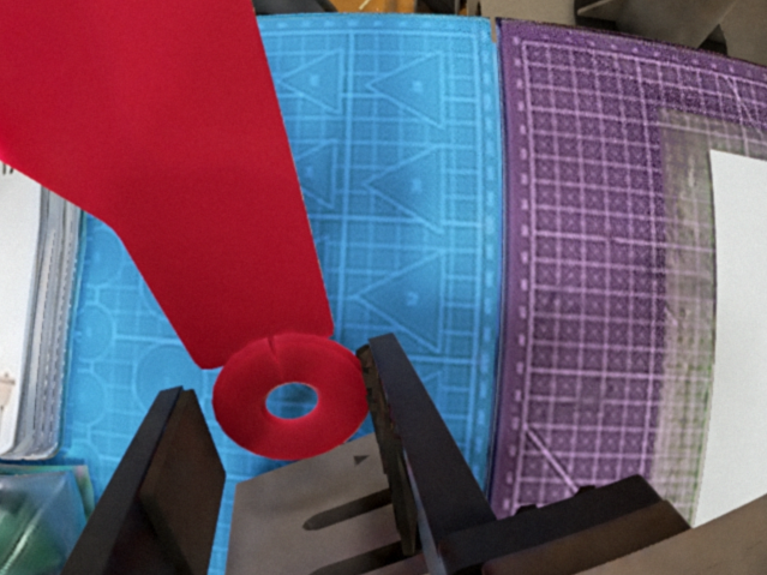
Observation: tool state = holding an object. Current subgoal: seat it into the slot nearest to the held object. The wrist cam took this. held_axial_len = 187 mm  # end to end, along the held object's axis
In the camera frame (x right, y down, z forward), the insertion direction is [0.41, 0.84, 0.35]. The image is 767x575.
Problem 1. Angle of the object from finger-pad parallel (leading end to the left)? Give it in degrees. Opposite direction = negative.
-9

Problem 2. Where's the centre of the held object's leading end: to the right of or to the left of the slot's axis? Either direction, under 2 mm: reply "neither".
Left

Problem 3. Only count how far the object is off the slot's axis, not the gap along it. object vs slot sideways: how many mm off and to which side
4.8 mm, left

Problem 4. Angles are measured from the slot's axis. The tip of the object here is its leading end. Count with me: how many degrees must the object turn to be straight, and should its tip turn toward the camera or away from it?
5 degrees, toward the camera.

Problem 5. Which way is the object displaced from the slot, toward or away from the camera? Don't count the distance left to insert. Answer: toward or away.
toward

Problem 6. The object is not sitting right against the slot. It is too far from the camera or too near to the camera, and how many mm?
Too near to the camera, by 2.8 mm.

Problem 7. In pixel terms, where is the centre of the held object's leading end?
[322, 454]

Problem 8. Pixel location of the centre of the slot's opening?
[367, 503]

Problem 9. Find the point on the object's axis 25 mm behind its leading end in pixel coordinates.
[281, 380]

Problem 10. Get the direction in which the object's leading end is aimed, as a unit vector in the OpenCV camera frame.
[0.41, 0.80, 0.43]

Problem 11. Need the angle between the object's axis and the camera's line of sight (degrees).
52

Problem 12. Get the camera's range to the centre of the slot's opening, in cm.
16.6 cm

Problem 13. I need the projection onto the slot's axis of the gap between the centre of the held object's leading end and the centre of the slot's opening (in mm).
24.3

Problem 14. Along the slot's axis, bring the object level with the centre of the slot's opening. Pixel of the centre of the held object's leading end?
[355, 516]

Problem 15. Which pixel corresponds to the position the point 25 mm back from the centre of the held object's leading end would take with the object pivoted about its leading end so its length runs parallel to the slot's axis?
[281, 376]
